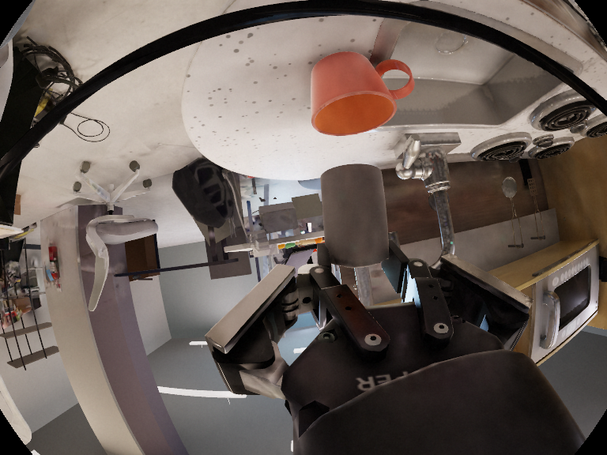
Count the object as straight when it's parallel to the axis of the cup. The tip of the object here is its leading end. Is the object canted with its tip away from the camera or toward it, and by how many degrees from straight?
Tip away from the camera, 5°
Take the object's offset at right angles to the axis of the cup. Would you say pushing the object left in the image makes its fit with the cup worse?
Yes
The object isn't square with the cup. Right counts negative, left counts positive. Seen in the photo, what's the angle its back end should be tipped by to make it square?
-5°
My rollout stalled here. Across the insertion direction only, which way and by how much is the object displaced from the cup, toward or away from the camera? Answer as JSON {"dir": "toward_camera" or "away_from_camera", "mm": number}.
{"dir": "away_from_camera", "mm": 17.9}
